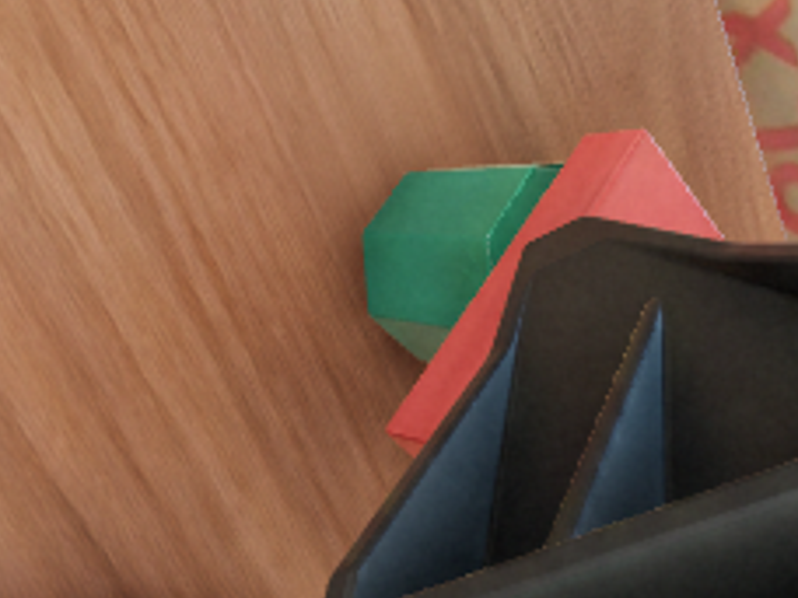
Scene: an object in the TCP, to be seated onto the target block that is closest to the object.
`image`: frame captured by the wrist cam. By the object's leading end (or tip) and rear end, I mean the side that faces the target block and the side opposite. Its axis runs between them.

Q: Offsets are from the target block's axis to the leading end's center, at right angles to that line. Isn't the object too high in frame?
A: No
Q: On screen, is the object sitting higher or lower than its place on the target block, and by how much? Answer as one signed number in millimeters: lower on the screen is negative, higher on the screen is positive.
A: -10 mm
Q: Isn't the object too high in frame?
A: No
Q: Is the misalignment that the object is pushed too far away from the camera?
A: No
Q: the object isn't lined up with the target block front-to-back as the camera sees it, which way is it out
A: forward, toward the camera
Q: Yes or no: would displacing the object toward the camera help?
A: No
